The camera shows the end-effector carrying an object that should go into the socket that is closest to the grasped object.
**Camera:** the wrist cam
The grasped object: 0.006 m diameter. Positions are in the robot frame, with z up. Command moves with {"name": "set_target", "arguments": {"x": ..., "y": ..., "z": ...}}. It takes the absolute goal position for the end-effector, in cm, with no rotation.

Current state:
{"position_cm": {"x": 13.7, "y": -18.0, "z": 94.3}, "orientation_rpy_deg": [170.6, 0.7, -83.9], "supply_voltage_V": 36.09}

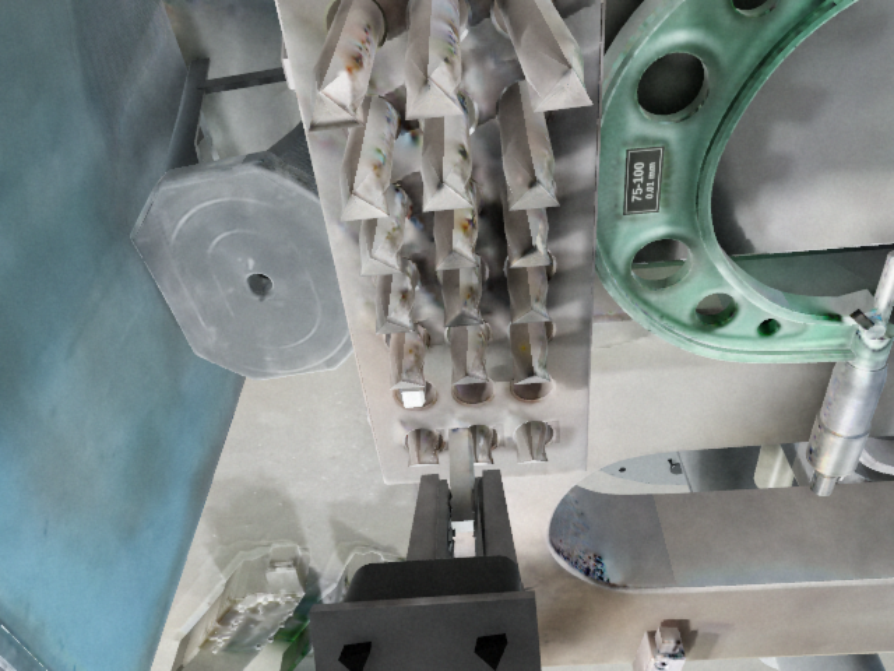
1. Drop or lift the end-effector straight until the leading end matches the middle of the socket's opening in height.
{"name": "set_target", "arguments": {"x": 13.7, "y": -18.0, "z": 92.4}}
